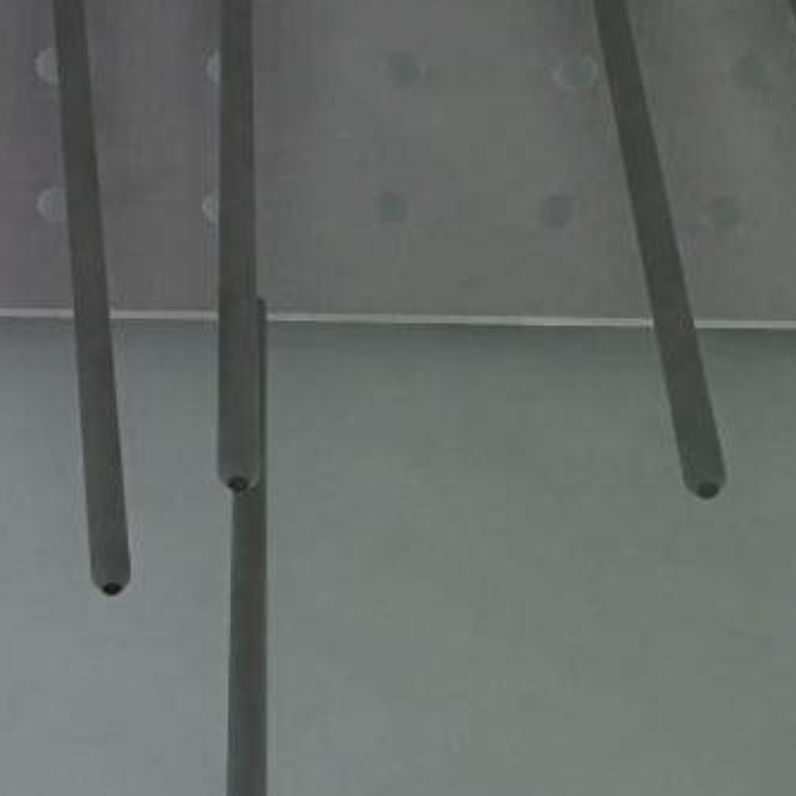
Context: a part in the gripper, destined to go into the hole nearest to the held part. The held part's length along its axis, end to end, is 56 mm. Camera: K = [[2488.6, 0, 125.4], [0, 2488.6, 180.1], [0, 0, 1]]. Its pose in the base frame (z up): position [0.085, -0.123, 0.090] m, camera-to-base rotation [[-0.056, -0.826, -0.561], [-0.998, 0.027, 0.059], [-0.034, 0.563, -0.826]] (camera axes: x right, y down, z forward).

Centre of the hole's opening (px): (224, 206)
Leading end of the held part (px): (251, 302)
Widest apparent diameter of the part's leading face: 31 px
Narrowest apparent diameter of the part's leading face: 26 px
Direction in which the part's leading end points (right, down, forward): [0.05, -0.47, 0.88]
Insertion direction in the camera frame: [0.03, -0.56, 0.83]
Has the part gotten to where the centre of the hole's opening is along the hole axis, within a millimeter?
No
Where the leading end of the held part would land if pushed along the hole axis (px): (249, 174)
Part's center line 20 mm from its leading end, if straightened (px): (254, 551)
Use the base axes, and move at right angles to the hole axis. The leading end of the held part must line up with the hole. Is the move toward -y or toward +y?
+y
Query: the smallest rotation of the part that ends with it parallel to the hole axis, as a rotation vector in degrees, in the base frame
[1, -6, 0]
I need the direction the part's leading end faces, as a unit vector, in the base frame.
[-0.11, -0.01, -0.99]
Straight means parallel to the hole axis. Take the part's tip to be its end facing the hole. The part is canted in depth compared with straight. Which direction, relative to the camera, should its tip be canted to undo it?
Toward the camera
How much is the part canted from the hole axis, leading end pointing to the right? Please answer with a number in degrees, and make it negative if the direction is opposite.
1
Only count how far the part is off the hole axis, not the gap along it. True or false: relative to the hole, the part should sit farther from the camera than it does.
True
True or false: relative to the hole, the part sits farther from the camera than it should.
False
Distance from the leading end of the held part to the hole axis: 2.8 mm
